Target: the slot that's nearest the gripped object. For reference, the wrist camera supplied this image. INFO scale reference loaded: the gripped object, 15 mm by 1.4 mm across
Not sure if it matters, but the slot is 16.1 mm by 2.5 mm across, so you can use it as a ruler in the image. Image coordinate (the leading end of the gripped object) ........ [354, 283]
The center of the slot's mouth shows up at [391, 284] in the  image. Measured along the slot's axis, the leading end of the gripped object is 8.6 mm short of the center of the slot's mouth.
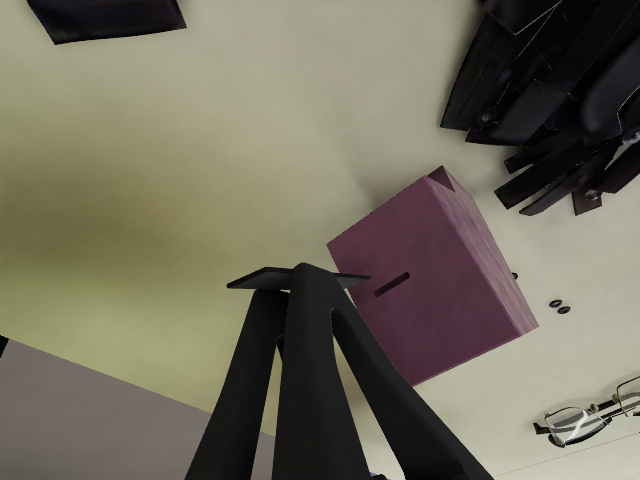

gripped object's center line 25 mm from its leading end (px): [316, 281]
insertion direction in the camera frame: [0.55, 0.08, 0.83]
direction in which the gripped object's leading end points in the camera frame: [0.55, 0.11, 0.83]
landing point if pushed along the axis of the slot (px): [364, 283]

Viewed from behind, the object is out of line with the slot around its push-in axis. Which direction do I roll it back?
Counterclockwise

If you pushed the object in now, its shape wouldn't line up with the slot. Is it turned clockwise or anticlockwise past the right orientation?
It's turned clockwise past it.

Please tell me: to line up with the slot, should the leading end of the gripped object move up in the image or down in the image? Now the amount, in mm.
0 mm

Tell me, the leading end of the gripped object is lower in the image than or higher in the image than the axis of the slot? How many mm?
0 mm

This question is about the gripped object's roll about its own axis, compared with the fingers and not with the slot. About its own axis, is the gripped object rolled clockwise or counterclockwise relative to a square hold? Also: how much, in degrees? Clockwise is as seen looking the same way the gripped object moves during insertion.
6.4° clockwise

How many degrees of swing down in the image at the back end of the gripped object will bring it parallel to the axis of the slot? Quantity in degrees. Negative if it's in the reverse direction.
1.4

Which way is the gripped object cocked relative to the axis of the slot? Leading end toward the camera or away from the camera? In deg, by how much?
0.4° toward

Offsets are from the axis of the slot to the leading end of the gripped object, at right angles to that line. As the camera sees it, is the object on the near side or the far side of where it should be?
the far side

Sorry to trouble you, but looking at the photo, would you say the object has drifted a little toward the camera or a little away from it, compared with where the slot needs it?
away
